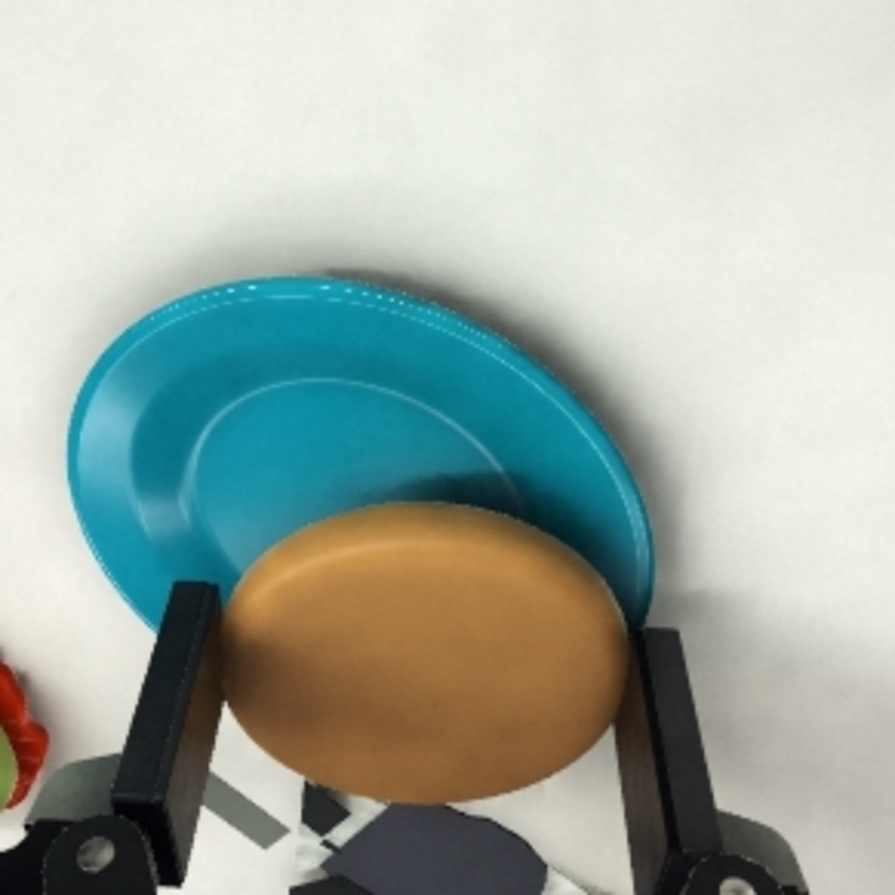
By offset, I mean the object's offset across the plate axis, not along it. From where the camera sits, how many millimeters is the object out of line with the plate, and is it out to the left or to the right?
17.7 mm, to the right

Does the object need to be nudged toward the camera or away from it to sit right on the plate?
Toward it

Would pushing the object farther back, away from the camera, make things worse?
Yes

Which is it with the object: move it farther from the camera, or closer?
Move it closer to the camera, 6.8 mm.

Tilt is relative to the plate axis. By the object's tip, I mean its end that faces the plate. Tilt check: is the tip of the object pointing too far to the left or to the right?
left
